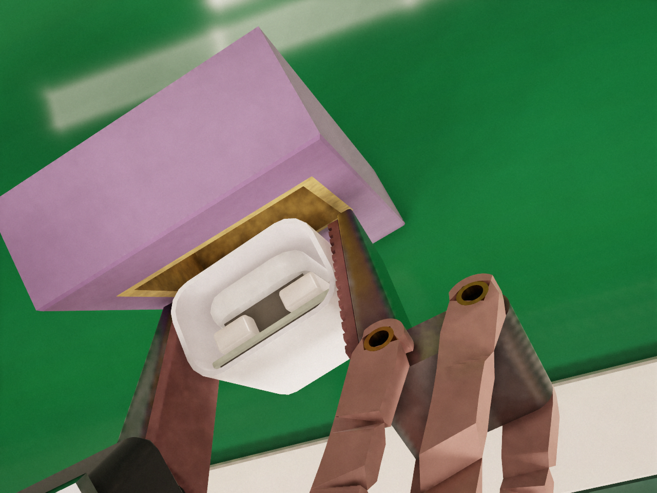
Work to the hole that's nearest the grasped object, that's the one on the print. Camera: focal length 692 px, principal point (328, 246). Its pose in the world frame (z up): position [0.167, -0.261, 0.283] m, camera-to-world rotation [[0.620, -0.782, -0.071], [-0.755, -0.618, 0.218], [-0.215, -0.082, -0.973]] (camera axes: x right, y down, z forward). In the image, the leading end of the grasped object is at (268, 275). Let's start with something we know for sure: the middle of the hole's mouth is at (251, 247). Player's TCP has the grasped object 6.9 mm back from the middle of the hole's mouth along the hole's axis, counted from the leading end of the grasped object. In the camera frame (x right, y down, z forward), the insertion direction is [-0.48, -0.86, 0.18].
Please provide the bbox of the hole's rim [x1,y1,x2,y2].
[134, 186, 344, 293]
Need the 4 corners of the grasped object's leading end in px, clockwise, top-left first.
(173, 290), (287, 213), (349, 263), (253, 324)
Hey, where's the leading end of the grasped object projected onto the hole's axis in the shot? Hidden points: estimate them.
(262, 269)
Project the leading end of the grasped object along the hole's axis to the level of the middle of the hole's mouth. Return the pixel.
(257, 255)
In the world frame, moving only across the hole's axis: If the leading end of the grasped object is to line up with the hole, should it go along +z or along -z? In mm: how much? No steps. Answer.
+z, 12.2 mm
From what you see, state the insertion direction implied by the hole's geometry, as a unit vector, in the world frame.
[0.36, 0.93, 0.00]
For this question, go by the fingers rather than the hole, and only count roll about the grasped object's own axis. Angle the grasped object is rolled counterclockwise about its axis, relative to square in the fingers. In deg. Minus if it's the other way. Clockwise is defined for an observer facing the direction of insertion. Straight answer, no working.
1
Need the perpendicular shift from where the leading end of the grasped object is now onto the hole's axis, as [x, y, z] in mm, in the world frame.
[2.2, -0.9, 12.2]
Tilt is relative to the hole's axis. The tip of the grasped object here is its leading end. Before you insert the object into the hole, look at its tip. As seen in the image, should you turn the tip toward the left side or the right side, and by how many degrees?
The left side, 2 degrees
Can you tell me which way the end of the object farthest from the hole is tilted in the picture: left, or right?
Left
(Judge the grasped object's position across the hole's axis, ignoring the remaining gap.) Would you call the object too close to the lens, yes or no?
No
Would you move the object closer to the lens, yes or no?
Yes
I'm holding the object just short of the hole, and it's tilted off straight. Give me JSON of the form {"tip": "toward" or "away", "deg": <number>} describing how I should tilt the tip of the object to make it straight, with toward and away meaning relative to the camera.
{"tip": "toward", "deg": 16}
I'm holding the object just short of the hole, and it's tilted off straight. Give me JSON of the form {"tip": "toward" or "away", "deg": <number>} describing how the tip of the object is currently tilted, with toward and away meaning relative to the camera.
{"tip": "away", "deg": 16}
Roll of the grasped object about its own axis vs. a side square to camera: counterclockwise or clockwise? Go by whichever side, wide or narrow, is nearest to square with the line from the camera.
counterclockwise
